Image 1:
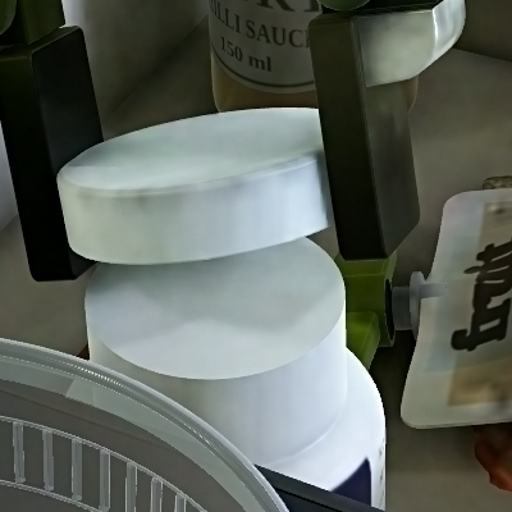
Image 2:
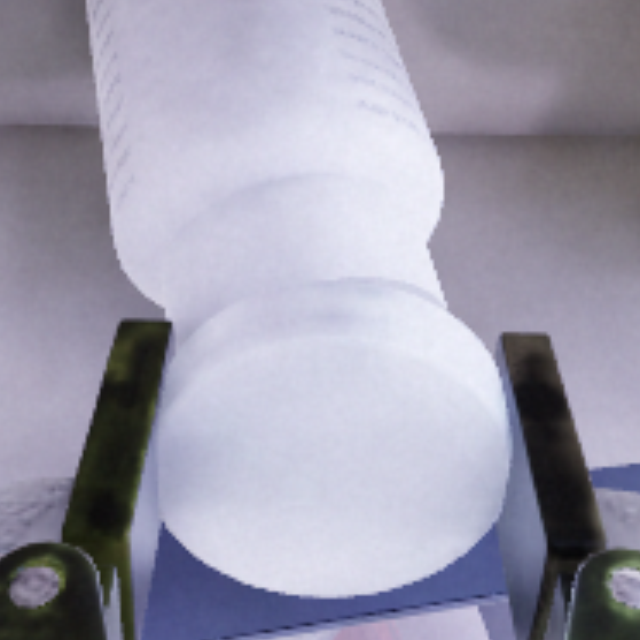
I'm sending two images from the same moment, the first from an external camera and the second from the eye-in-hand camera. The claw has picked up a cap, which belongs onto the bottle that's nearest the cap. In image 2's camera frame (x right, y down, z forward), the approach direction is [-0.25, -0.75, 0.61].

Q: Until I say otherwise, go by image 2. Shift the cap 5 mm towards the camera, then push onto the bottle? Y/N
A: No. That move goes the wrong way. Tilt the cap's rear end 10 degrees right and 20 degrees away from the camera, pivoting on its leading end. Shift the cap 5 mm away from the camera. Then guide it straight on.
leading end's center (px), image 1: (217, 217)
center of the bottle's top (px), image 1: (214, 294)
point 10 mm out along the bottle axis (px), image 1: (212, 243)
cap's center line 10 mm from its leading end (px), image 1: (206, 156)
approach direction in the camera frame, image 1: [0.04, 0.80, 0.60]
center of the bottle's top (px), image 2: (317, 359)
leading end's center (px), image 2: (332, 416)
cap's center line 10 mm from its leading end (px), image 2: (332, 473)
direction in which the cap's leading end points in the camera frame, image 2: [-0.04, -0.52, 0.85]
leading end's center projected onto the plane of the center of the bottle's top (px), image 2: (315, 343)
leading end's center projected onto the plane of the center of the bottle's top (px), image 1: (220, 276)
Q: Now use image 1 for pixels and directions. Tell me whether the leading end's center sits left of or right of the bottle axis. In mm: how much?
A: right, 1 mm
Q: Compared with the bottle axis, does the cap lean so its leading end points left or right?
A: right
